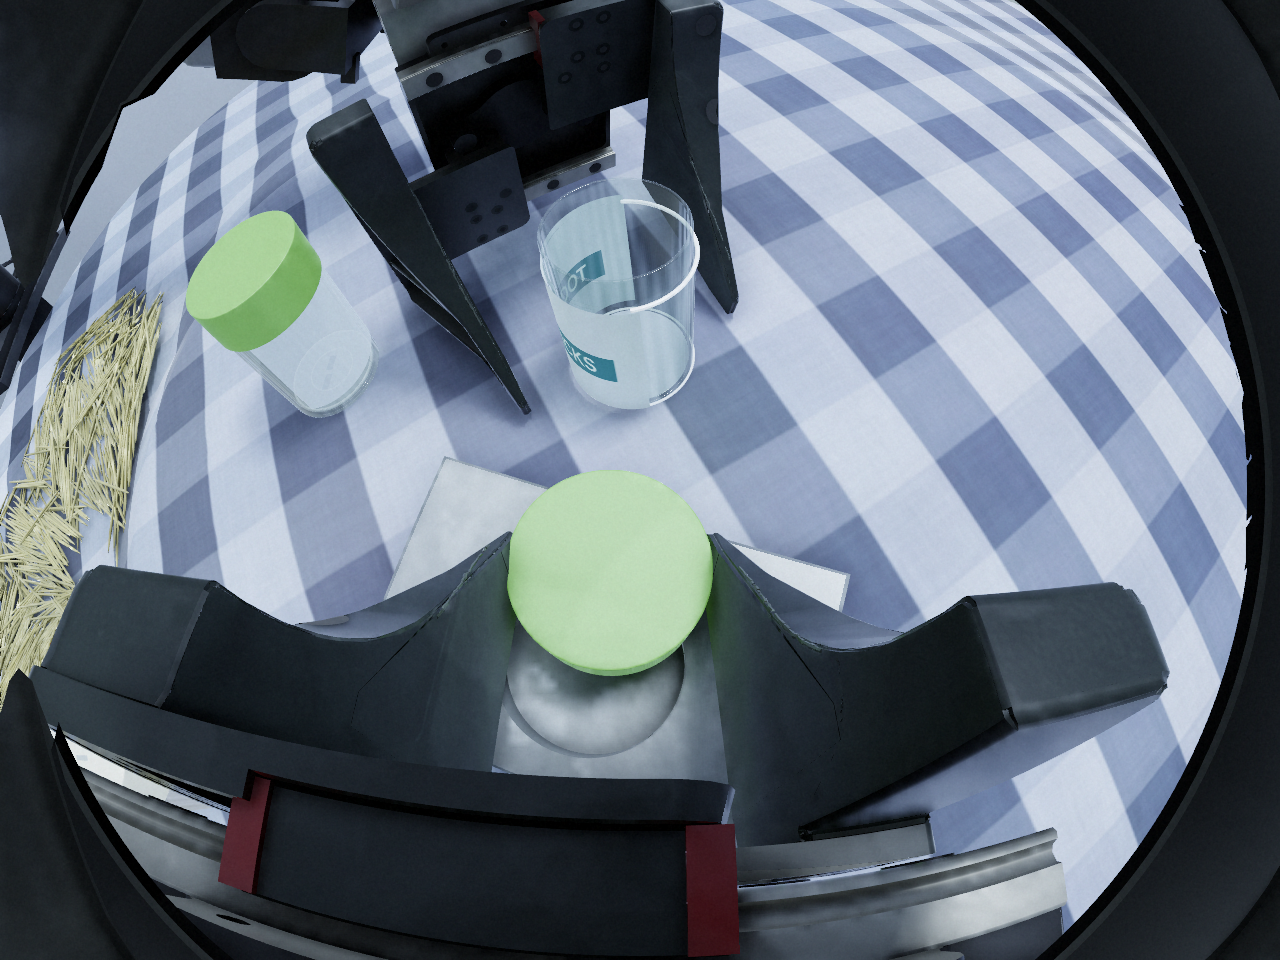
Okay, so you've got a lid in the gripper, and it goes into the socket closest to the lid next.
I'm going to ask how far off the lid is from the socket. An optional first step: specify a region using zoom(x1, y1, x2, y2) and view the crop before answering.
zoom(320, 320, 860, 860)
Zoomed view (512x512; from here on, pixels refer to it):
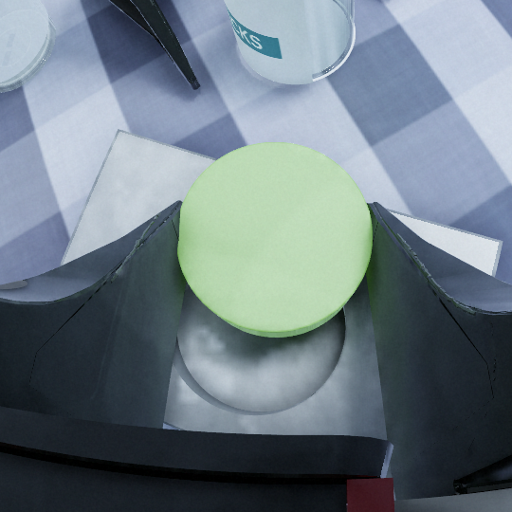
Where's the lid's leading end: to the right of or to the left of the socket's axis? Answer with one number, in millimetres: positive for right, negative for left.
7.2
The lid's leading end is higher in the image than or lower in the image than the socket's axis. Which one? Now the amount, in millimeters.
Higher, 20.7 mm
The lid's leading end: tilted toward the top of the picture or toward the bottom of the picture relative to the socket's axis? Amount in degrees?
Down, 0.9°
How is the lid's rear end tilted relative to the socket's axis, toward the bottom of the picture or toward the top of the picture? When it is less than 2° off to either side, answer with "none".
none
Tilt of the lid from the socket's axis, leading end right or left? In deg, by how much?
Left, 4.9°
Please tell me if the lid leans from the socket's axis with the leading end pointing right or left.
Left
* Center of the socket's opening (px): [252, 324]
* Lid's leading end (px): [276, 251]
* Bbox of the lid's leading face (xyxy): [190, 170, 362, 337]
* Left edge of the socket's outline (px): [164, 321]
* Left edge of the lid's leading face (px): [190, 249]
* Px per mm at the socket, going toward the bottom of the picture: 3.4
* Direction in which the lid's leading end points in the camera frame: [-0.02, 0.39, 0.92]
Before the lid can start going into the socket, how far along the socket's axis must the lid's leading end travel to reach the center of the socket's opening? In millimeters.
Hard to tell from nearly end-on: roughly 1 to 18 mm. A side view would settle it.
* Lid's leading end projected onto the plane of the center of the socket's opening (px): [278, 254]
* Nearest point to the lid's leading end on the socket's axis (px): [249, 322]
